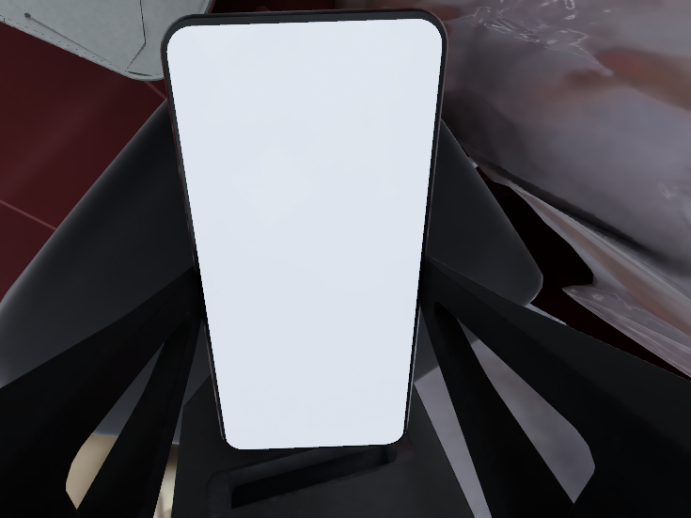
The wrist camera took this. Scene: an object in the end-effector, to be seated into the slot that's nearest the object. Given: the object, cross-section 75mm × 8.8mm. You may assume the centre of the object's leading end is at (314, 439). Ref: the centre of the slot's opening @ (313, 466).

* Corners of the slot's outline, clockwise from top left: (225, 472), (388, 429), (399, 460), (225, 510)
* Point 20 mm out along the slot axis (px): (314, 449)

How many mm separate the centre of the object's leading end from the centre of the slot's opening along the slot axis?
Hard to tell from nearly end-on: probably 9 to 30 mm. A look from the side would settle it.
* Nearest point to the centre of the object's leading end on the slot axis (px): (314, 446)
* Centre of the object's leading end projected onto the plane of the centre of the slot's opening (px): (313, 459)
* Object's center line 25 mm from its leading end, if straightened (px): (315, 412)

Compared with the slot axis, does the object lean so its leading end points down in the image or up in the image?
Down

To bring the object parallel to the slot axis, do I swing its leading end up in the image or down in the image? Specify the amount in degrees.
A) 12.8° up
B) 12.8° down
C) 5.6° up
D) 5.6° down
A

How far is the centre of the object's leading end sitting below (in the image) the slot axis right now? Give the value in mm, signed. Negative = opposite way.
-2.4

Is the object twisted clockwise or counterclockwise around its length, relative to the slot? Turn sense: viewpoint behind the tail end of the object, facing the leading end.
Clockwise

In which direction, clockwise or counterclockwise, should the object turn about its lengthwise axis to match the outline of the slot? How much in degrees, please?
10.2° counterclockwise

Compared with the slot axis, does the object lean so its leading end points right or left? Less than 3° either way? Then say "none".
none
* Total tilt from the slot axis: 12.9°
